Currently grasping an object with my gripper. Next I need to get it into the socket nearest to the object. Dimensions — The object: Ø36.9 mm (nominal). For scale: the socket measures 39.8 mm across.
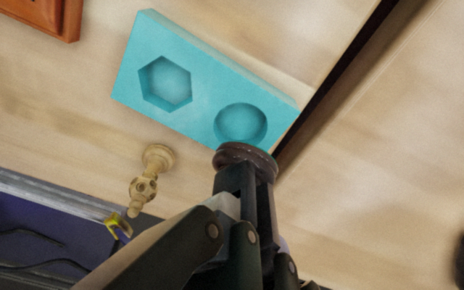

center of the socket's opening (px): (240, 127)
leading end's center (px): (247, 159)
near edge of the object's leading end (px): (242, 140)
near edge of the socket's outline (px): (240, 101)
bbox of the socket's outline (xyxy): [213, 102, 267, 150]
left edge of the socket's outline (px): (213, 128)
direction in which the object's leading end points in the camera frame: [0.38, -0.78, 0.50]
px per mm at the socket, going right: 1.4
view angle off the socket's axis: 29 degrees
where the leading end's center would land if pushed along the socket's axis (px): (246, 123)
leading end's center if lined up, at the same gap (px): (239, 164)
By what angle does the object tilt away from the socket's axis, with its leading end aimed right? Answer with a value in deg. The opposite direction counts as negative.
21
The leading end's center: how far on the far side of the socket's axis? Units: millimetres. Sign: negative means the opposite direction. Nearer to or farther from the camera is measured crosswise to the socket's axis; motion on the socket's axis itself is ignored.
-3.3
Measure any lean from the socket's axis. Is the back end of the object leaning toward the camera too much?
No
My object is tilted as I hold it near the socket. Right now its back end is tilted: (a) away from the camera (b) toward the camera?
a
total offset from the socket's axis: 5.4 mm
